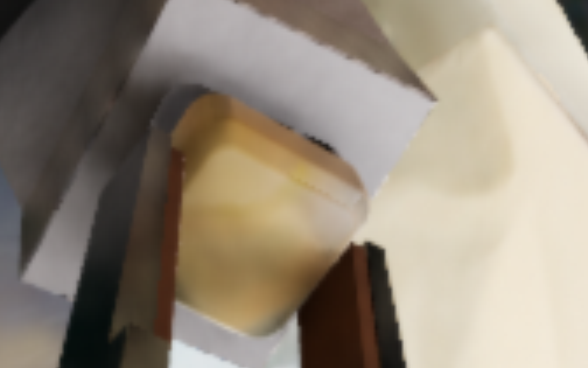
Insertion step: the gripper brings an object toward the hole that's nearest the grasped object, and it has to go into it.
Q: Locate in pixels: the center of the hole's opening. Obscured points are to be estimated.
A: (218, 202)

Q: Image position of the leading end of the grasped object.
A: (234, 205)

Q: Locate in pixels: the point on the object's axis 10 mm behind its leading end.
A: (241, 235)

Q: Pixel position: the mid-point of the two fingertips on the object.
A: (243, 225)

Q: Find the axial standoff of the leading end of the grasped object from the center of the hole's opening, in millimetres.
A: 3.4

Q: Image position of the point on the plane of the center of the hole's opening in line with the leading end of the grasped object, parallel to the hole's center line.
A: (231, 197)

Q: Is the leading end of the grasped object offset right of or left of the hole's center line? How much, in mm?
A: 2.4 mm right

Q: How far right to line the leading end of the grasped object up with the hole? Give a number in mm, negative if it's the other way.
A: -2.4

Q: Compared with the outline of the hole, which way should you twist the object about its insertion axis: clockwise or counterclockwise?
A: Twist it counterclockwise.

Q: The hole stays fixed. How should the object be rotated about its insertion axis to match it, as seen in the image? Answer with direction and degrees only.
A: counterclockwise 4 degrees

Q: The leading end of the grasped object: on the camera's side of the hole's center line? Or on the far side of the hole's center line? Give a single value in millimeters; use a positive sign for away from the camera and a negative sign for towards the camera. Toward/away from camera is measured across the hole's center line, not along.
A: -0.2
